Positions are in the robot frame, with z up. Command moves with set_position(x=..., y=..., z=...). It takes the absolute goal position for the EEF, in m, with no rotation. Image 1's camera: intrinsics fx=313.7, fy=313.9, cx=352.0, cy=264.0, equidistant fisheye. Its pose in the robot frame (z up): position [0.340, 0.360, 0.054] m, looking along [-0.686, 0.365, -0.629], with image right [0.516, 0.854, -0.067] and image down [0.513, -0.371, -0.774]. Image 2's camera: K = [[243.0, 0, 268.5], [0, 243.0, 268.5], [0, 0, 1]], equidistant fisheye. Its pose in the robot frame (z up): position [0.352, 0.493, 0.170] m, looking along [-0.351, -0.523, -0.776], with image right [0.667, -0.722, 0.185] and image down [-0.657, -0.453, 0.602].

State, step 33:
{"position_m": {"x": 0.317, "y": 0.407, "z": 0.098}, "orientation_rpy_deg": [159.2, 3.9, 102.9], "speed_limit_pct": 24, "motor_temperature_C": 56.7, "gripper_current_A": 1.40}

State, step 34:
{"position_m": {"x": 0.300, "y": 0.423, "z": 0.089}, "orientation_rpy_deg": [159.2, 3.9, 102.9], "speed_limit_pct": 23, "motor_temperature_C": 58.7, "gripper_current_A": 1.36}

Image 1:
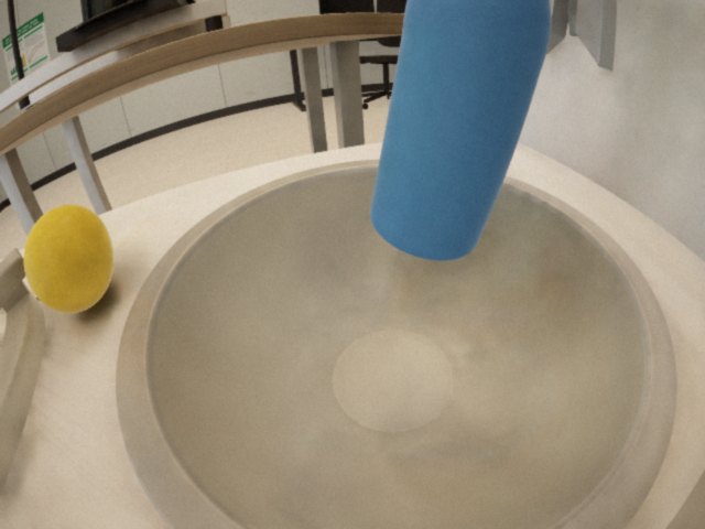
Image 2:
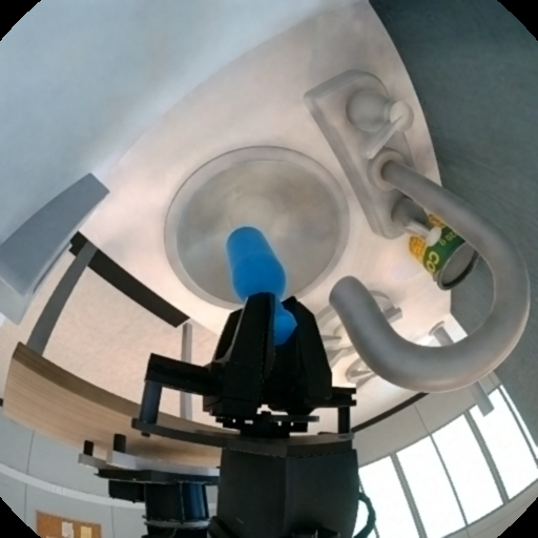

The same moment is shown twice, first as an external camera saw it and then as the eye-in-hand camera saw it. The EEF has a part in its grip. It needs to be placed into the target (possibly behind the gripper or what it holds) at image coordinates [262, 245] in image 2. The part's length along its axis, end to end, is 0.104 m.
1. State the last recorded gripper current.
1.36 A
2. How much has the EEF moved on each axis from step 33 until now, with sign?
{"x": -0.017, "y": 0.016, "z": -0.009}
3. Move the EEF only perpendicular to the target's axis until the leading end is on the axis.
set_position(x=0.306, y=0.411, z=0.089)
